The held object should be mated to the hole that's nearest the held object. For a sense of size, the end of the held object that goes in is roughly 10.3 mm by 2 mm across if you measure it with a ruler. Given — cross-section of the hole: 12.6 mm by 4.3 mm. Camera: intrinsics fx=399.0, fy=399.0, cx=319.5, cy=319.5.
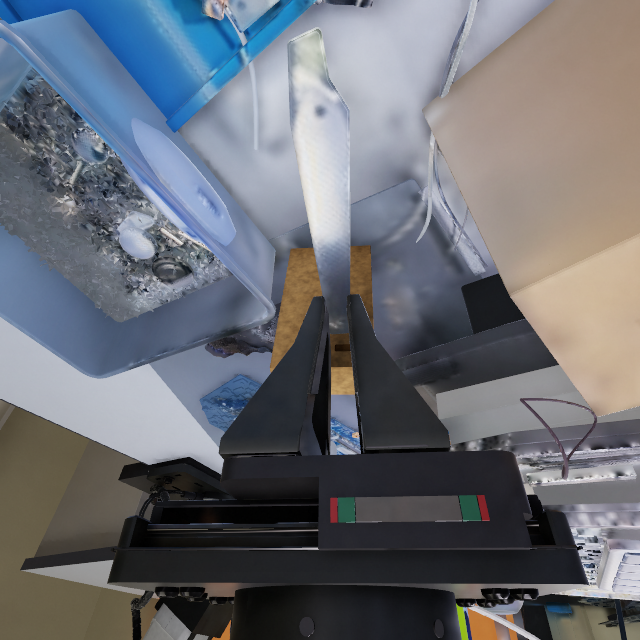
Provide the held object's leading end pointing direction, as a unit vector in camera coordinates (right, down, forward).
[0.09, 0.60, 0.79]
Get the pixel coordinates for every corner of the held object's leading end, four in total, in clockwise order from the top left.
[329, 331], [350, 330], [350, 333], [329, 335]
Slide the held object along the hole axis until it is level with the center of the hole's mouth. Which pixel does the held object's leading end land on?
[341, 351]
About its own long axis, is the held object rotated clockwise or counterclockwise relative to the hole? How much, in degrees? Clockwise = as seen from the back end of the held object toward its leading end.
4° counterclockwise
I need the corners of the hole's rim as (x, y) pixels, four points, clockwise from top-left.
[334, 344], [360, 344], [360, 351], [334, 351]
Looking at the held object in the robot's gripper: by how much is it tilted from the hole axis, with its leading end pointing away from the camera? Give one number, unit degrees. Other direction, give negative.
5
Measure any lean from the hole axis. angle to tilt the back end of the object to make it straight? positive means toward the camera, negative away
-5°
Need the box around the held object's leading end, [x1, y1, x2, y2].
[329, 330, 350, 335]
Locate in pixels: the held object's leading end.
[340, 332]
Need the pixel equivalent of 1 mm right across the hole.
2.1
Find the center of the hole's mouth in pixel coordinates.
[347, 347]
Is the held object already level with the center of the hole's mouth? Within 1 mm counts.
no
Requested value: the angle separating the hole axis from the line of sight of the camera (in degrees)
38
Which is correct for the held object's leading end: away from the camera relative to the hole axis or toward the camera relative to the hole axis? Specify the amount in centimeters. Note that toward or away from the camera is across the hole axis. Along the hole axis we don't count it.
0.18 cm toward
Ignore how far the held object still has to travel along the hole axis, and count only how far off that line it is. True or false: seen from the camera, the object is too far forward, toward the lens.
True
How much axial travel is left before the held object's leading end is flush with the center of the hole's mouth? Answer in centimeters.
1.37 cm
